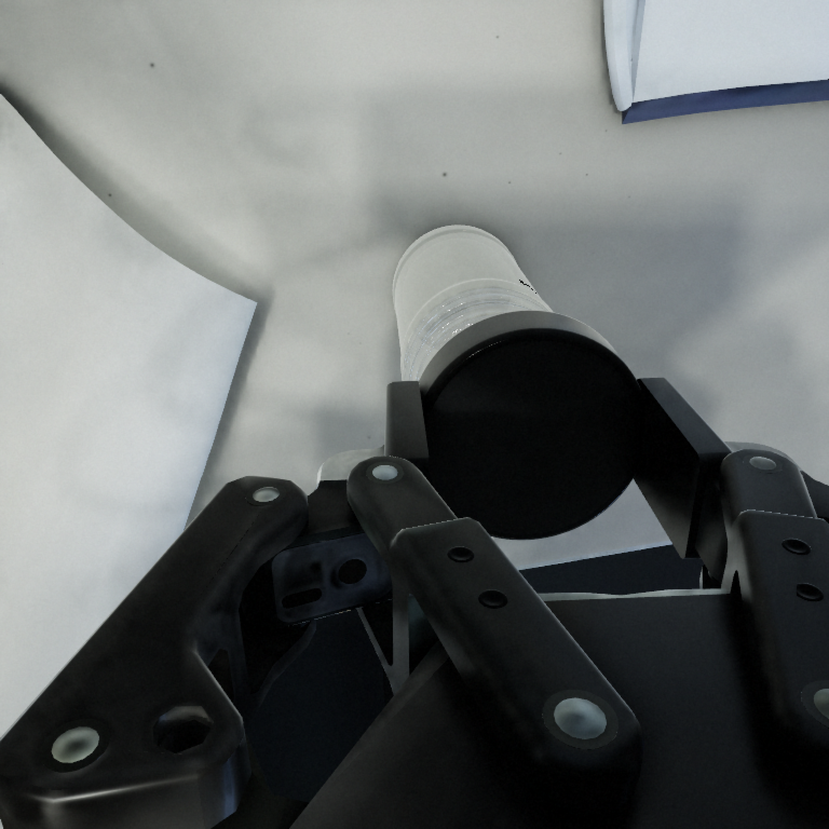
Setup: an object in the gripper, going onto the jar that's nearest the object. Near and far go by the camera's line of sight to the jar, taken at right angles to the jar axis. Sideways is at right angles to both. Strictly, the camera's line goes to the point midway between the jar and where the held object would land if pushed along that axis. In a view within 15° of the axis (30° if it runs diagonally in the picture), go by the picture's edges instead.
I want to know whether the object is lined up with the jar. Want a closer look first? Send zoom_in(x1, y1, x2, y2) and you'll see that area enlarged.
zoom_in(370, 210, 780, 620)
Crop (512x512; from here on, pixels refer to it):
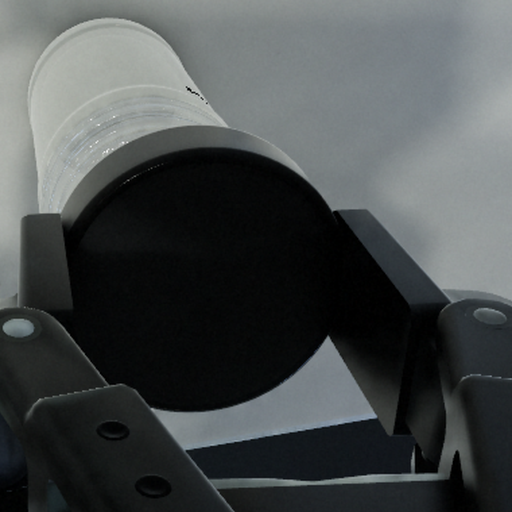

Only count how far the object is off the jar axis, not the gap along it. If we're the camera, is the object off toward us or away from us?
toward us

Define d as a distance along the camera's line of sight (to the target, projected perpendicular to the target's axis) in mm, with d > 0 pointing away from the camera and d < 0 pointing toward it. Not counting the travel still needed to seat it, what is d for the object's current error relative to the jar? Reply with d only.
-6

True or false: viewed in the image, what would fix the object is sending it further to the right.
False

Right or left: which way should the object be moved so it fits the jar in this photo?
left

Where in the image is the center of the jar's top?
(157, 229)

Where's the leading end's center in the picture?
(188, 258)

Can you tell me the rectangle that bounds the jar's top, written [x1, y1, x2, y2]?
[54, 130, 258, 319]

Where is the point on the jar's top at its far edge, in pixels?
(191, 311)

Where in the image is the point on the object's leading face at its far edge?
(232, 367)

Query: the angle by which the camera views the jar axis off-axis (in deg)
25

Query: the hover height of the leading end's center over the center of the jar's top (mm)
29

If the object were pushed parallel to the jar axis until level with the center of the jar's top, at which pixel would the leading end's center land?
(163, 199)

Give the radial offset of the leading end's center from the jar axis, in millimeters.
7
